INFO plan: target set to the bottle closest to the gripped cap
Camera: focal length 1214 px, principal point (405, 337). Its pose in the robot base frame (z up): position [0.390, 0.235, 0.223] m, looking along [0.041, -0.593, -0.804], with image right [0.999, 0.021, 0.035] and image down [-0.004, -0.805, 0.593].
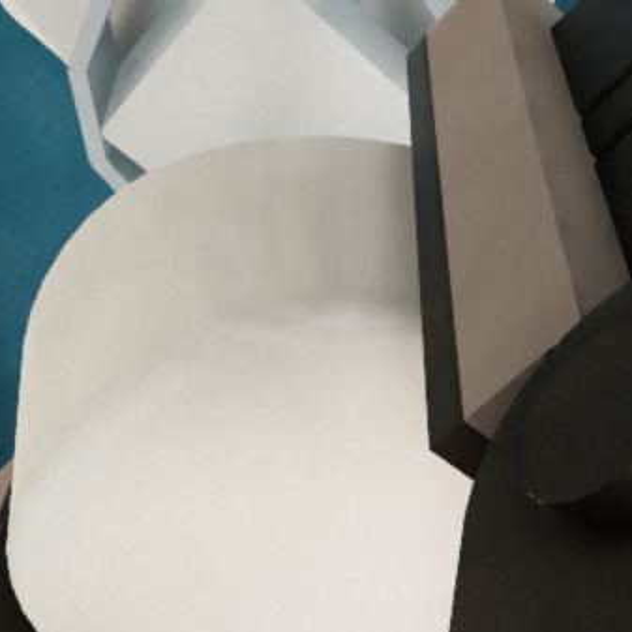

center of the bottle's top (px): (275, 107)
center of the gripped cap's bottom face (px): (322, 378)
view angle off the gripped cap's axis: 45°
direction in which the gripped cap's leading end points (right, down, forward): [-0.14, -0.68, 0.72]
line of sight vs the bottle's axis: 26°
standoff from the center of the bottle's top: 30.0 mm
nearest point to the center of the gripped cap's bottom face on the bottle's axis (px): (250, 329)
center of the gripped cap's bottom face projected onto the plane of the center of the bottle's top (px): (329, 149)
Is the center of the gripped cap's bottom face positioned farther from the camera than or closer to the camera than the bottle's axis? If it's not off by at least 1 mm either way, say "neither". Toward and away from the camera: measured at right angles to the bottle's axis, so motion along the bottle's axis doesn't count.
farther
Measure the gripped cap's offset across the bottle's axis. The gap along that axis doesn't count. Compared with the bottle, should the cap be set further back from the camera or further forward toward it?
Further forward
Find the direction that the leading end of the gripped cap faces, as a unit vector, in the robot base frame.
[-0.11, 0.12, -0.99]
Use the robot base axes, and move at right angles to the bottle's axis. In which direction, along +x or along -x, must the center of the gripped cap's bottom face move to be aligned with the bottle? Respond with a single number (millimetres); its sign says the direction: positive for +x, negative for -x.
-4.2
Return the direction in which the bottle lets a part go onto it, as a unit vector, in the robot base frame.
[0.00, 0.00, -1.00]
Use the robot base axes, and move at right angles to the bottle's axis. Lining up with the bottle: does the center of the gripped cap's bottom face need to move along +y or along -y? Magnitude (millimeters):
+y, 3.8 mm
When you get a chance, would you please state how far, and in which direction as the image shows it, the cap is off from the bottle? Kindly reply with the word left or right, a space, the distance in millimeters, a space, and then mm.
right 4.5 mm
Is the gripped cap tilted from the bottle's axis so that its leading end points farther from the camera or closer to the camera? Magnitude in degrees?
closer, 6°
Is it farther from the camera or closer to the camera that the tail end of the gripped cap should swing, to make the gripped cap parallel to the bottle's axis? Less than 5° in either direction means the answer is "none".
closer
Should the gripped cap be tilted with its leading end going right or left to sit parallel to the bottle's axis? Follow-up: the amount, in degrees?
right, 7°
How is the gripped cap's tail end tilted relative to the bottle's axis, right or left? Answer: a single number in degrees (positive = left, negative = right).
-7
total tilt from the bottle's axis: 9°
